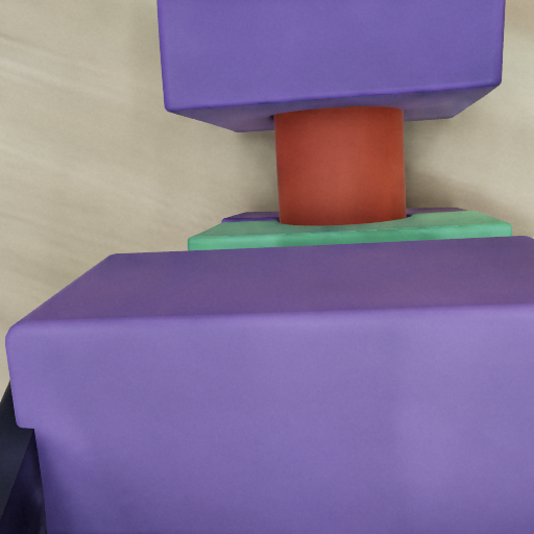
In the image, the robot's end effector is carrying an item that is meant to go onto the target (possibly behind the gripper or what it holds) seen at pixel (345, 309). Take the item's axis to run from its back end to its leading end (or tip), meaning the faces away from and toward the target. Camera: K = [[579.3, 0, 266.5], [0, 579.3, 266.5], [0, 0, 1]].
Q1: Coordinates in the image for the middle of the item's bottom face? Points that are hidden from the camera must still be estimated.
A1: [315, 343]
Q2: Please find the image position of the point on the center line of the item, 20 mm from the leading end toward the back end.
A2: [319, 393]
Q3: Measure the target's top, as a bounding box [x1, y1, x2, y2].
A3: [185, 223, 513, 384]
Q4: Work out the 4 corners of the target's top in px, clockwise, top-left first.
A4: [185, 237], [513, 223], [512, 384], [196, 384]
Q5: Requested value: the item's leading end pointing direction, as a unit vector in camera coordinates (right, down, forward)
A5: [0.05, -0.25, 0.97]
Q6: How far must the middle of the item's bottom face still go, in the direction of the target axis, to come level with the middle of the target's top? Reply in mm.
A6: Hard to tell from nearly end-on: probably 25 to 40 mm. A side view would settle it.
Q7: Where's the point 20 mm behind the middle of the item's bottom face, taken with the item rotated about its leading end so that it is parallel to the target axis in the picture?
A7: [305, 381]
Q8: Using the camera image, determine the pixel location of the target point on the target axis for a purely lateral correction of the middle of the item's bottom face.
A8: [341, 344]
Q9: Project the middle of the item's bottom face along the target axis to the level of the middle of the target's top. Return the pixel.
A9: [324, 308]
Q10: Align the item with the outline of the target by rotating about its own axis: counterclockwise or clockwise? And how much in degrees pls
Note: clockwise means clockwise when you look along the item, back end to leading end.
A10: Counterclockwise, 1°
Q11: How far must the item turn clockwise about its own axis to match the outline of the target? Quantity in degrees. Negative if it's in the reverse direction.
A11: -1
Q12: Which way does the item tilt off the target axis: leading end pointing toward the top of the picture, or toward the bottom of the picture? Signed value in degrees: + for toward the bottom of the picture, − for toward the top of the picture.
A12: -5
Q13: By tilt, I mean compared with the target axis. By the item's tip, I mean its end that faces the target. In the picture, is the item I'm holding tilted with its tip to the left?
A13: Yes
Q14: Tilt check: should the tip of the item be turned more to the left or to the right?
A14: right
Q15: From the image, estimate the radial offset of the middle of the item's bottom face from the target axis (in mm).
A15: 4.8 mm
